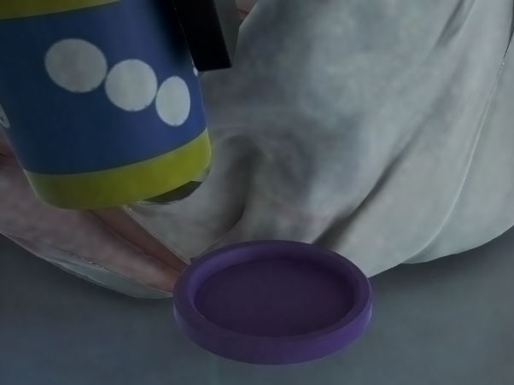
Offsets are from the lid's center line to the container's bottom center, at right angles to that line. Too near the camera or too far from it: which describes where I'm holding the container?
Too near the camera.
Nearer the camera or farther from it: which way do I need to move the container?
Farther from it.
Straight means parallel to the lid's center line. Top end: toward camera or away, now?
away
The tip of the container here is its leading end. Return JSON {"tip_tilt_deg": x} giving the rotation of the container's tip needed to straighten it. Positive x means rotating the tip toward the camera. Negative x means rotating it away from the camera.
{"tip_tilt_deg": -6}
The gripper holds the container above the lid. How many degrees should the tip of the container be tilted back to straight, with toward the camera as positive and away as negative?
-6°
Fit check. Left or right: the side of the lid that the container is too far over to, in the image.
Left
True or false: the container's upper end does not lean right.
true
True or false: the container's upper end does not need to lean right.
false
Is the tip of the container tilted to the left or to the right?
The tip is tilted to the right.
